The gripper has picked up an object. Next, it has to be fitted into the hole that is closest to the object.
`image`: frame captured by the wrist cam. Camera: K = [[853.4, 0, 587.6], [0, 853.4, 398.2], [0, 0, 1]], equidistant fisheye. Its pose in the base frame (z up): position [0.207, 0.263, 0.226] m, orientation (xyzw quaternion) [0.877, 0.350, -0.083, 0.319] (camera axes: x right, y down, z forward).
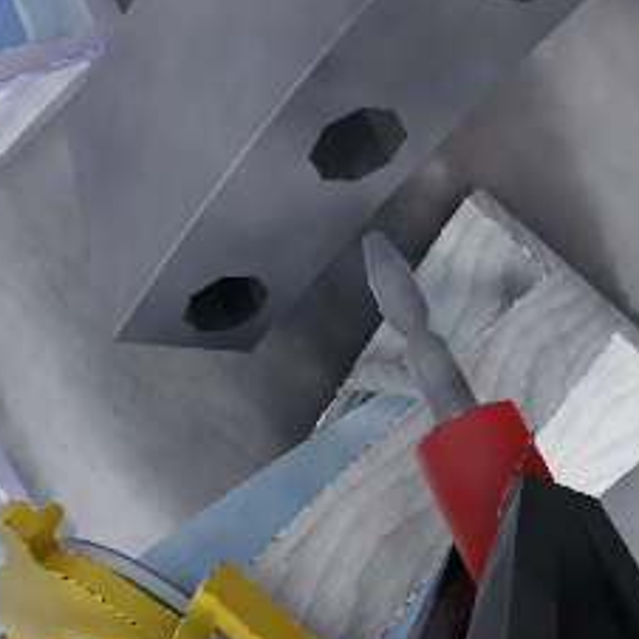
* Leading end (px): [370, 236]
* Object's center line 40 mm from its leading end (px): [492, 484]
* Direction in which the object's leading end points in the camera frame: [-0.47, -0.83, 0.29]
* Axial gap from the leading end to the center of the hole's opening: 18.4 mm
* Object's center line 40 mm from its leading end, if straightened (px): [492, 482]
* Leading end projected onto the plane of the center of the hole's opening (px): [329, 147]

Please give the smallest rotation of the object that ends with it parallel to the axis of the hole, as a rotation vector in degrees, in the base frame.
[0, -1, 1]

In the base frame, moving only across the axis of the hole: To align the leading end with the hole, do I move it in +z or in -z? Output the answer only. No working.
-z

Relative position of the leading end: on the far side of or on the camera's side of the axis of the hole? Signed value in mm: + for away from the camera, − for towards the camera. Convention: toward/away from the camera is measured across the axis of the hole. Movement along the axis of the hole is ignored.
-2.7

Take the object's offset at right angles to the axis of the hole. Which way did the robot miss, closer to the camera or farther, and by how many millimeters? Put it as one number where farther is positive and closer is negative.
-2.7 mm

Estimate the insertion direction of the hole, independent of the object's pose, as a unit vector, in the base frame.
[-0.88, 0.00, -0.48]

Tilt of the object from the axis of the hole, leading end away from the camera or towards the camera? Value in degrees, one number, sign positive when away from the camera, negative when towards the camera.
-1

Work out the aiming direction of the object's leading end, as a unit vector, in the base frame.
[-0.88, 0.02, -0.47]
